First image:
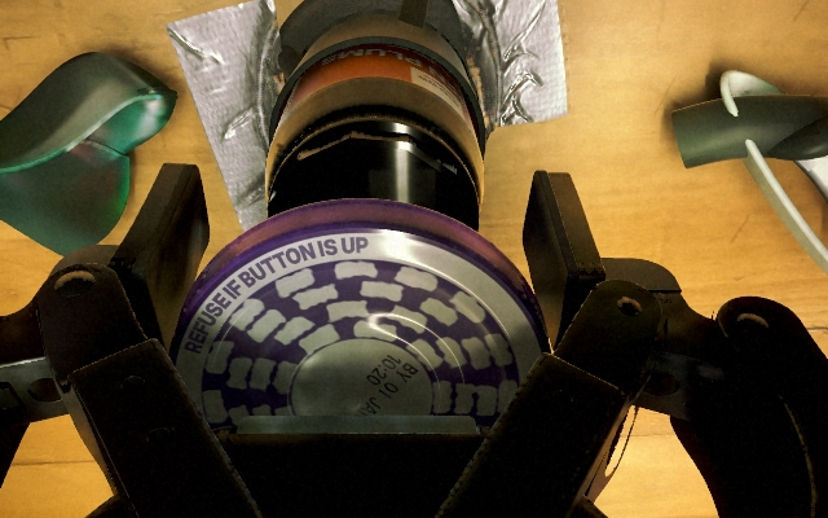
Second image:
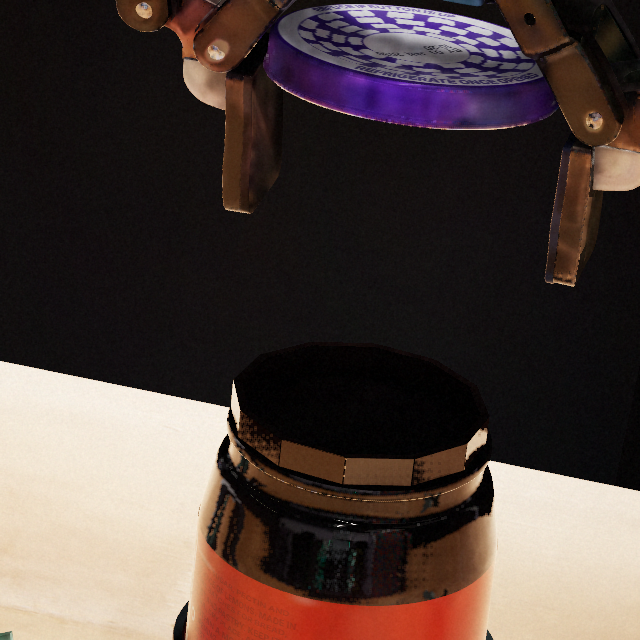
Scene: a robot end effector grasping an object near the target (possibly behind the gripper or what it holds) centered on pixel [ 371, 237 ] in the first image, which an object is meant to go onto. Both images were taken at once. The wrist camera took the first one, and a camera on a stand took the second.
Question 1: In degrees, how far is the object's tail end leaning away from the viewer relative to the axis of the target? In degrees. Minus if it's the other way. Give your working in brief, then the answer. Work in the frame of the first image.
Leading end at [364, 370]
10 mm back along its center line: [362, 405]
If it were straight, that would be at [362, 408]
The difference has a component of 3.1 px toward the viewer
At about 4.55 px/mm, that's 3.1 / 4.55 = 0.7 mm
Its tail end leans asin(0.7 / 10) = 4° that way, so its leading end points away from the viewer
=> -4
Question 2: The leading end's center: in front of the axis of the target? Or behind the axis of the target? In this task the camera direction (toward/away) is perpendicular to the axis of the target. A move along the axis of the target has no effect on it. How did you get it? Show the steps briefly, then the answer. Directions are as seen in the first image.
The first image: leading end at [364, 370], target at [371, 237]
The second image: leading end at [411, 82], target at [361, 397]
Let g be the gap along the axis, d the offset away from the first image's camera, and s the offset to the right in the first image
s ≈ -0.3 mm
In the first image it looks 24.2 mm out along the axis: 0.47 g + 0.88 d = 24.2
In the second image it looks 71.1 mm out along the axis: 0.89 g - 0.43 d - 0.13 s = 71.1
Solving: g = 74.0 mm, d = -12.0 mm
=> in front
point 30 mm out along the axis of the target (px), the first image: [369, 294]
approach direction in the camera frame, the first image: [-0.03, -0.50, 0.87]
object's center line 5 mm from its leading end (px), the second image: [414, 61]
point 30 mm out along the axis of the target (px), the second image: [374, 280]
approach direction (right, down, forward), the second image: [-0.10, 0.90, 0.43]
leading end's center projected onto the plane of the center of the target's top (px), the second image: [377, 377]
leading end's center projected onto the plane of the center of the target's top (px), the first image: [372, 199]
